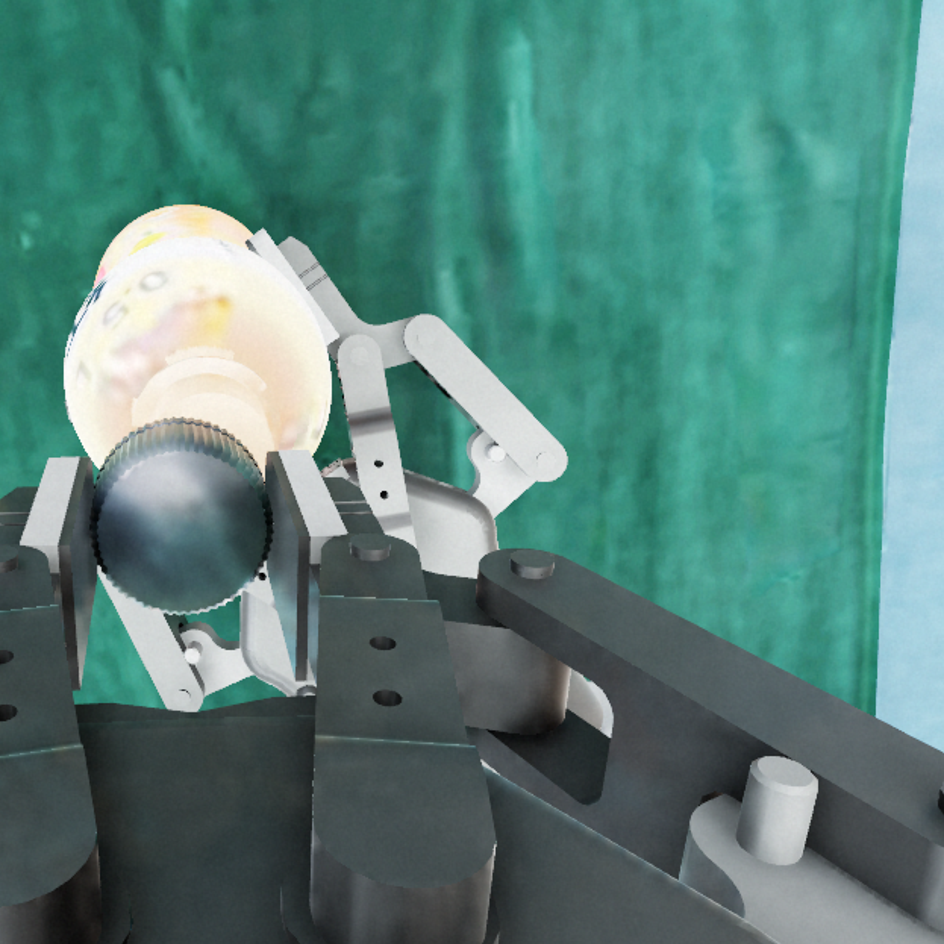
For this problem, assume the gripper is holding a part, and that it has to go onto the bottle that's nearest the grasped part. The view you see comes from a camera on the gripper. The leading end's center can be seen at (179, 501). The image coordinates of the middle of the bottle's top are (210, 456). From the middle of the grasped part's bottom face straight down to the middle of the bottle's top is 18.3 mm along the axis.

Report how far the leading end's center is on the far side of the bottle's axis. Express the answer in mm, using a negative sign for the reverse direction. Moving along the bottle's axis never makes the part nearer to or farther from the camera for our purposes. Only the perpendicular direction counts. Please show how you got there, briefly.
Leading end at (179, 501), bottle at (210, 456)
Gap along the axis ≈ 18.3 mm
Pushed straight on, it lands at (177, 466)
Its miss has a component of 6.8 px farther from the camera
Scale that way ≈ 4.97 px/mm
Offset = 6.8 / 4.97 = 1.4 mm
So: 1.4
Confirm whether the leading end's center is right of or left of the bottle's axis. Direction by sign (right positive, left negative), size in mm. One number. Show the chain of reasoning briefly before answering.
Leading end at (179, 501), bottle at (210, 456)
Gap along the axis ≈ 18.3 mm
Pushed straight on, it lands at (177, 466)
Its miss has a component of 33.0 px left
Scale that way ≈ 5.26 px/mm
Offset = 33.0 / 5.26 = 6.3 mm
So: -6.3
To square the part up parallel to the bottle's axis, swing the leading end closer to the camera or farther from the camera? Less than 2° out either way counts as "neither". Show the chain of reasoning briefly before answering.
If it were straight, the part would be seen about 21° from end-on
It's seen about 17° from end-on
Its tail end leans 21 - 17 = 4° closer to the camera, so its leading end points farther from the camera
So: closer
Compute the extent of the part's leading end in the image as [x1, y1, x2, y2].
[93, 416, 266, 581]
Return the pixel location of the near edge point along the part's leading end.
(170, 416)
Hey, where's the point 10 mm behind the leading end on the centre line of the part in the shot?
(181, 519)
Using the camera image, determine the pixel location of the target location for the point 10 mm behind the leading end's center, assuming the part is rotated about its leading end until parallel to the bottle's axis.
(181, 523)
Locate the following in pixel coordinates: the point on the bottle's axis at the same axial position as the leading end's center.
(215, 490)
